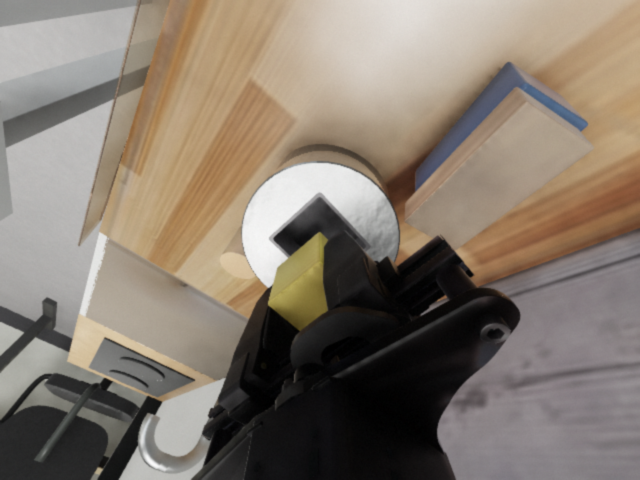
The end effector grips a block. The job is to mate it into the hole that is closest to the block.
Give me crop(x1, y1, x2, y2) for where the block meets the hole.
crop(200, 150, 410, 360)
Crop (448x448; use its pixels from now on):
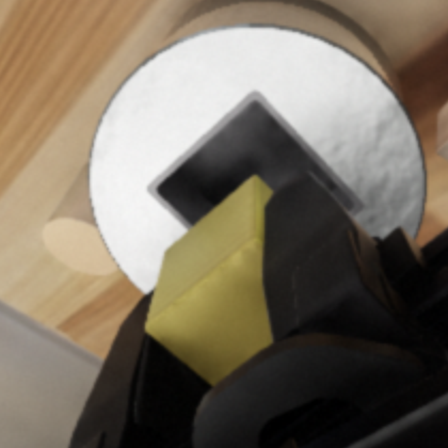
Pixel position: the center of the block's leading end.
[254, 255]
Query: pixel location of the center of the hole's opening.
[254, 197]
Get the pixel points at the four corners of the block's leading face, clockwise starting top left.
[162, 250], [255, 171], [345, 261], [253, 330]
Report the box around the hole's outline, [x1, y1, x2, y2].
[153, 97, 356, 285]
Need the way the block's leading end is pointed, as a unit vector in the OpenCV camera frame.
[0.00, -0.41, 0.91]
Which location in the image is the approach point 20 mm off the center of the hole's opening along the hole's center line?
[248, 240]
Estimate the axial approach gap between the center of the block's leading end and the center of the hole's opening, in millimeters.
2.5 mm
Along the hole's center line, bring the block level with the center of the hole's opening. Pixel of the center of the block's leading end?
[255, 250]
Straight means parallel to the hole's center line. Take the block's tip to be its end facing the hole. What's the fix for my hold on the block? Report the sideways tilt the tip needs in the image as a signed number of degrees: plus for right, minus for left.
3°
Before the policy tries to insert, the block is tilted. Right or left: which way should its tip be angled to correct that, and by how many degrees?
Right, 3 degrees
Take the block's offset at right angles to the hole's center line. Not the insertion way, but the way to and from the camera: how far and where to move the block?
12.8 mm closer to the camera
